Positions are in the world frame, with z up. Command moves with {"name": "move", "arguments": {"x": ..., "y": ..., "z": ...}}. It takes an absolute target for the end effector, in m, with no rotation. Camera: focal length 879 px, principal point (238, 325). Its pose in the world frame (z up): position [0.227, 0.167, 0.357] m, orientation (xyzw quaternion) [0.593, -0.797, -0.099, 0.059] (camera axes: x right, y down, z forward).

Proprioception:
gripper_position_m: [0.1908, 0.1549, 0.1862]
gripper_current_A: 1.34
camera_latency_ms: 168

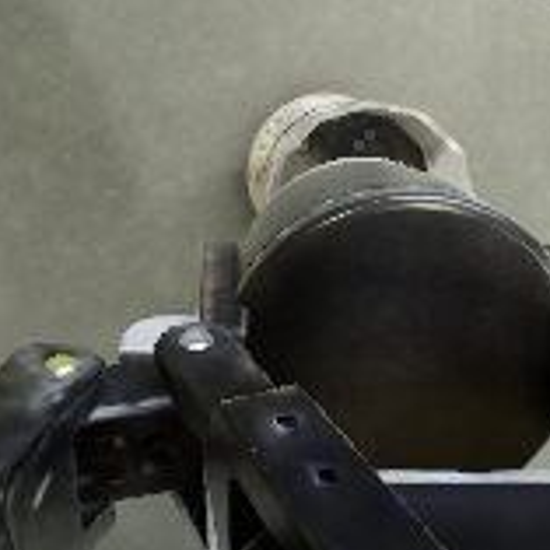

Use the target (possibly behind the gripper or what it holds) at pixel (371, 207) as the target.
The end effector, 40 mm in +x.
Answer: {"name": "move", "arguments": {"x": 0.2308, "y": 0.1549, "z": 0.1862}}
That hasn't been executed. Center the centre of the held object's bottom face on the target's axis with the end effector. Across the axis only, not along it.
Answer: {"name": "move", "arguments": {"x": 0.2007, "y": 0.1462, "z": 0.1862}}
